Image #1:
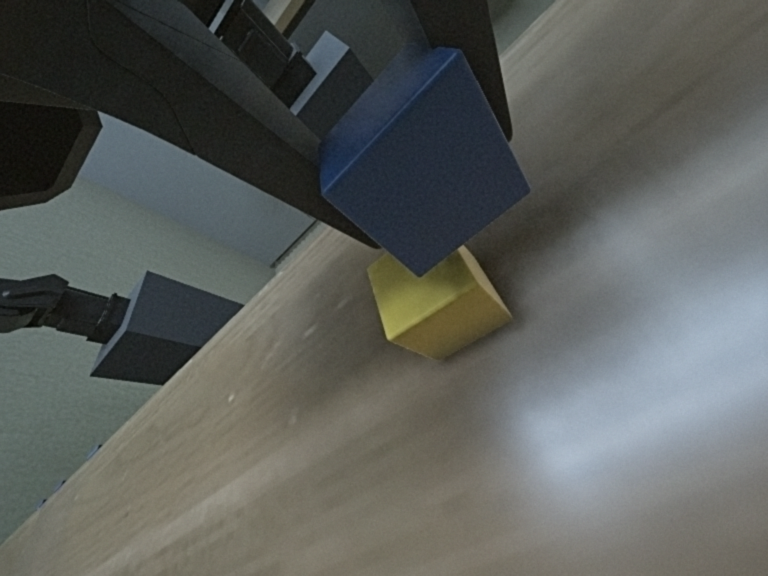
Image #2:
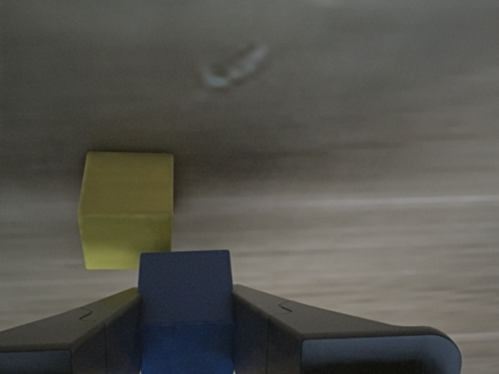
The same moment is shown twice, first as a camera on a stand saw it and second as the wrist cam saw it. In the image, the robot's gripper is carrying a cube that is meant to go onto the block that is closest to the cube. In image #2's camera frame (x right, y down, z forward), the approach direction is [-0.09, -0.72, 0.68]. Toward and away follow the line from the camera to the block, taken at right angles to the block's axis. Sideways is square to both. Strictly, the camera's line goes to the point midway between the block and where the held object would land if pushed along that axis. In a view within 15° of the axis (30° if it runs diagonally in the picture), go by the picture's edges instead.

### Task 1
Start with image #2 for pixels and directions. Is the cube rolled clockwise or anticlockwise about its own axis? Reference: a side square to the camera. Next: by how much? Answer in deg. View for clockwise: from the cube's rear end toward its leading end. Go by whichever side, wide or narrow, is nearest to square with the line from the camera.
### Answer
1° anticlockwise
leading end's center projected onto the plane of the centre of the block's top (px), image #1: [471, 236]
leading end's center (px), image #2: [186, 278]
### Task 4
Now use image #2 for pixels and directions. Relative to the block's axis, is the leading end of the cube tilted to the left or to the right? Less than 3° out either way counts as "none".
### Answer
none
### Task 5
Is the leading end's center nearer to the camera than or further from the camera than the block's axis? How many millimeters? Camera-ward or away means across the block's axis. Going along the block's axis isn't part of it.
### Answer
1.1 mm further
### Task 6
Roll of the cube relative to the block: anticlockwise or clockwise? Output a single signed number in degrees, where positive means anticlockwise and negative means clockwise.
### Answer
3
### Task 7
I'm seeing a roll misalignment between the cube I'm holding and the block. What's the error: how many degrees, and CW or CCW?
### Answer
3° CCW
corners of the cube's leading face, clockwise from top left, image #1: [393, 222], [474, 149], [534, 192], [419, 280]
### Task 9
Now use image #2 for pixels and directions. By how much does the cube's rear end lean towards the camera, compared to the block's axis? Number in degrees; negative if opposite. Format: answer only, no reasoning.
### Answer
8
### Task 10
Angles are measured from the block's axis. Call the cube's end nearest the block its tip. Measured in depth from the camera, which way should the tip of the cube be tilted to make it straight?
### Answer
Toward the camera
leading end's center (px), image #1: [449, 210]
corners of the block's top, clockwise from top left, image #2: [76, 214], [173, 215], [171, 270], [84, 270]
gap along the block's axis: 11.6 mm
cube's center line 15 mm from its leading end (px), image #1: [408, 159]
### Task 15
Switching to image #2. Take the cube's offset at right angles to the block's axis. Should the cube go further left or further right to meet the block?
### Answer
left
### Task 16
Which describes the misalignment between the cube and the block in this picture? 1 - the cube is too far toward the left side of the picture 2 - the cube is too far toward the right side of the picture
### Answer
2
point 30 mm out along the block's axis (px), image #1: [328, 212]
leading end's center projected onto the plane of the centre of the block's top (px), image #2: [185, 247]
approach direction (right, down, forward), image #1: [0.62, 0.38, 0.69]
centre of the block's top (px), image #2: [127, 244]
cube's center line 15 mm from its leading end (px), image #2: [186, 318]
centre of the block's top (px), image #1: [411, 274]
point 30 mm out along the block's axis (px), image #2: [120, 332]
